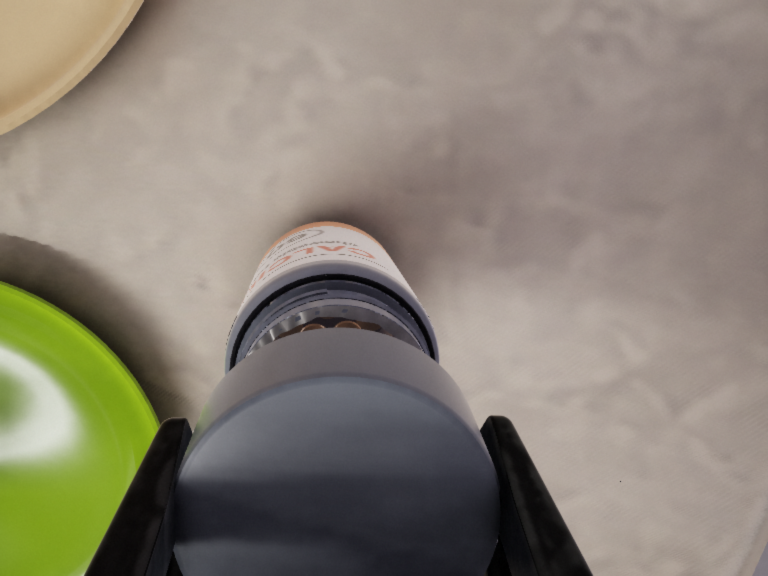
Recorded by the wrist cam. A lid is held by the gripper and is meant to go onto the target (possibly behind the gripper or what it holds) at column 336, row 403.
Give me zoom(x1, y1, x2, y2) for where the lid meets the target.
zoom(100, 146, 530, 576)
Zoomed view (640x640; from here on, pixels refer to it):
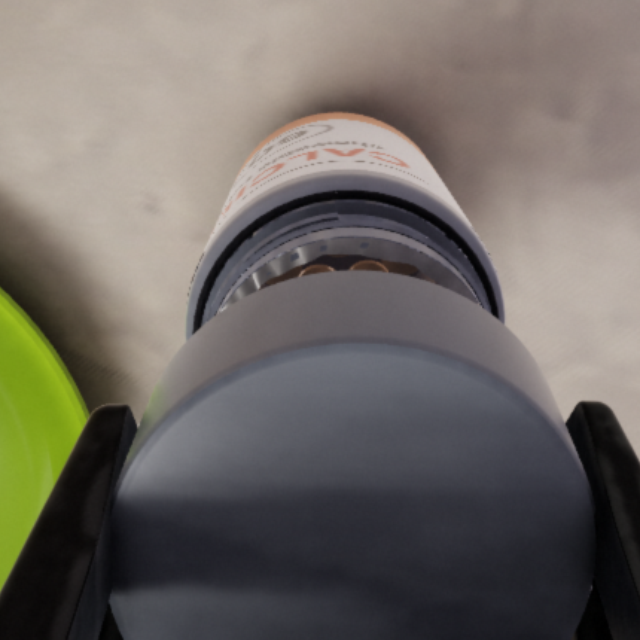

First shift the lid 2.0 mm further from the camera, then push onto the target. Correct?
Not yet. That move goes the wrong way. Swing the lid's tail end 4° nearer to the camera, pivoting on its leading end. Shift the lid 2.0 mm nearer to the camera. Then guide it straight on.
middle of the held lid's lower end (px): x=353, y=469
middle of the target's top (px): x=352, y=382
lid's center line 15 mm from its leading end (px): x=355, y=550
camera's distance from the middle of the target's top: 13.6 cm
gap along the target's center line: 21.3 mm
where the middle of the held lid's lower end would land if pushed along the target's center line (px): x=348, y=396
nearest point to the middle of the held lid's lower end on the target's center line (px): x=358, y=453
